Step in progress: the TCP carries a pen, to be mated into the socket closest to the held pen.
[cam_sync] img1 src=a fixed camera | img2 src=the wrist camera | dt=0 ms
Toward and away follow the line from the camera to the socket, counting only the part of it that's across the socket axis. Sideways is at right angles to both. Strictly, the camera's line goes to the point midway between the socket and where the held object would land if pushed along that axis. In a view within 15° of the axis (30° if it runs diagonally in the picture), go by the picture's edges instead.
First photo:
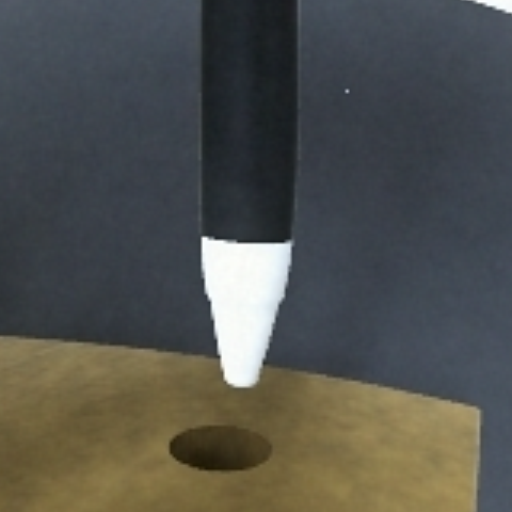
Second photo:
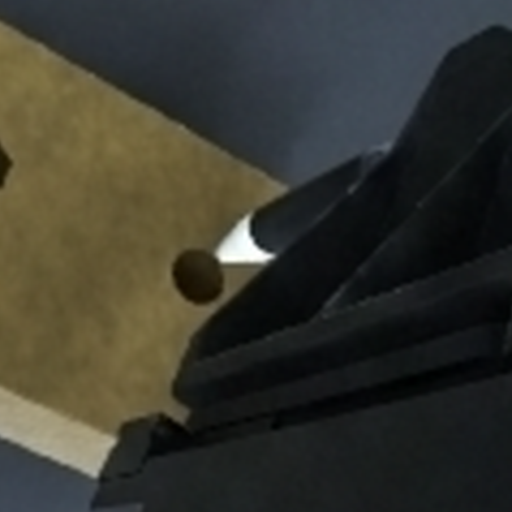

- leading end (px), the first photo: (240, 382)
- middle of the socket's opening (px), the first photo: (220, 447)
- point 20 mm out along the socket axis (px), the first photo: (222, 289)
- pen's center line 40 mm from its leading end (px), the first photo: (250, 51)
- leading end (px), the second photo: (223, 254)
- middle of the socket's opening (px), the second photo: (198, 276)
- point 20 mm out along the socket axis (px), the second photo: (244, 252)
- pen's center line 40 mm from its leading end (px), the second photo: (334, 199)
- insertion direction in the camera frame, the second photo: [-0.57, 0.27, 0.78]
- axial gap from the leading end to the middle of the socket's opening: 7.4 mm
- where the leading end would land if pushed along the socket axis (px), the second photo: (207, 263)
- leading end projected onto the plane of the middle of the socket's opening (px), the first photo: (239, 436)
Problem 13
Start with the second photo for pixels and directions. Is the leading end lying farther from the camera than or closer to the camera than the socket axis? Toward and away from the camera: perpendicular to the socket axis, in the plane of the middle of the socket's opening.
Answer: farther
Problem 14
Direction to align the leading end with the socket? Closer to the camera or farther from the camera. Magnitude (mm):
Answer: closer, 3.8 mm
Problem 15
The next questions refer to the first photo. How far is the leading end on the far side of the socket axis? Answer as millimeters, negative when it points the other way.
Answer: 3.4
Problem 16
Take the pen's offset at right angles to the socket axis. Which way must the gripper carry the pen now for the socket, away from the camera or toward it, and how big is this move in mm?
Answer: Toward the camera, 3.4 mm.
